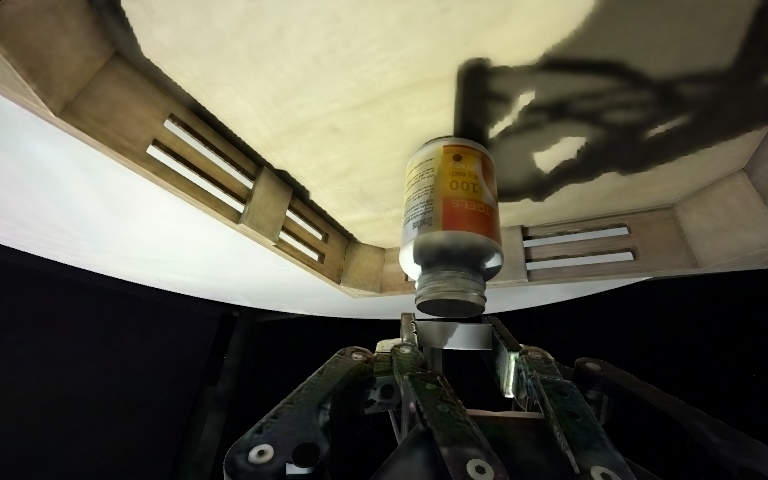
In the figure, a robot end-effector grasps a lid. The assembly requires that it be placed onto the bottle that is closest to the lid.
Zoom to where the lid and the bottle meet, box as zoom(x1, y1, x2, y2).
zoom(390, 240, 520, 370)
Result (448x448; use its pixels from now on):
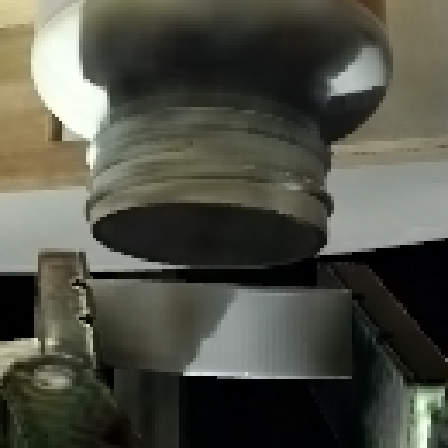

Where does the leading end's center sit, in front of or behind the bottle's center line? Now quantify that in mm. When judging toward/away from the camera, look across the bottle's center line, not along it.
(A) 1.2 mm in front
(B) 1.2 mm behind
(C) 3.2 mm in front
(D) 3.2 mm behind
D

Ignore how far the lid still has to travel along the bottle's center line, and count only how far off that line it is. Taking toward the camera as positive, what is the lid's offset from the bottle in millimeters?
-3.2 mm

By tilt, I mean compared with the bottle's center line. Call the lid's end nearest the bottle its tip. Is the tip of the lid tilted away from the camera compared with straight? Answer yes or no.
no

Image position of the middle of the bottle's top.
(206, 238)

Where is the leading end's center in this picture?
(209, 284)

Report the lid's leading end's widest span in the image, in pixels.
277 px

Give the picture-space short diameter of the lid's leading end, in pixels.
4 px

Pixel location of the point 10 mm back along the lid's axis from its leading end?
(209, 355)

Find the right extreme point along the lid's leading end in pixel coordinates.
(350, 291)

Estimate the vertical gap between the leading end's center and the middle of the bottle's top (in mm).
6.0 mm

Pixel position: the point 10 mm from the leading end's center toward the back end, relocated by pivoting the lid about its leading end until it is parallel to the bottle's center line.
(209, 354)

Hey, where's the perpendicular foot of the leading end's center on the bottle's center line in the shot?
(206, 279)

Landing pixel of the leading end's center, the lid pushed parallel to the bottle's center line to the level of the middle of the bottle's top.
(208, 244)

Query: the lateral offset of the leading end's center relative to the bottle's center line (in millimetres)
3.2 mm
